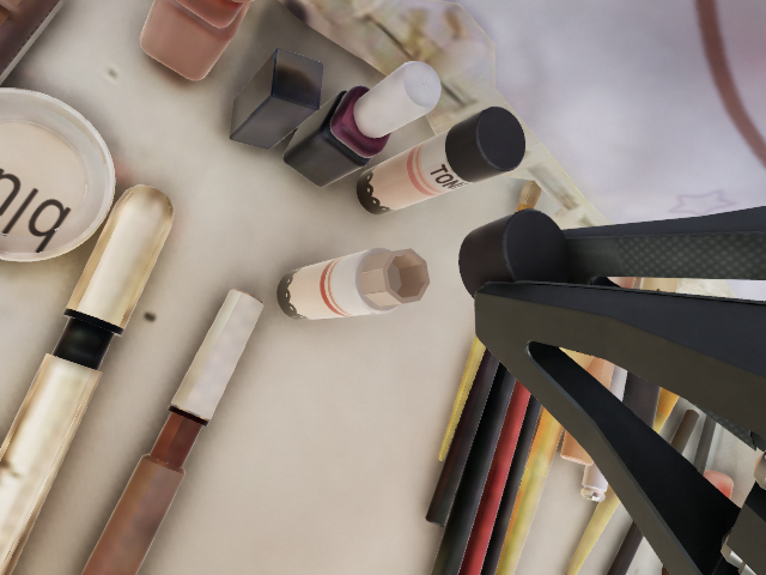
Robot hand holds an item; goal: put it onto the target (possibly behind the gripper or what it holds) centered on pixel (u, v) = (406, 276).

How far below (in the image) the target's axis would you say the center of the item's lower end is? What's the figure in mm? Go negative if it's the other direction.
1.5
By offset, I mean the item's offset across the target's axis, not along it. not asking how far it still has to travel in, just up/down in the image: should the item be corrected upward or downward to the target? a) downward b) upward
b
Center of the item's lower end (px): (490, 268)
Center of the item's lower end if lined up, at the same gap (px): (472, 264)
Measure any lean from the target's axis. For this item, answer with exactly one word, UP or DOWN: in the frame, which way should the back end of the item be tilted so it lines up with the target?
DOWN
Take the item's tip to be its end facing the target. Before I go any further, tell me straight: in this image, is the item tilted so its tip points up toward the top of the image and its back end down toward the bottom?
No
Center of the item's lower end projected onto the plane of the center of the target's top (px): (423, 279)
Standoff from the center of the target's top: 27.5 mm
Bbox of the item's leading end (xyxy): [456, 227, 522, 309]
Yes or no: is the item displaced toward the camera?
No
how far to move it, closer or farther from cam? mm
closer, 5.3 mm
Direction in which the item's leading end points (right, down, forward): [-0.50, 0.18, 0.85]
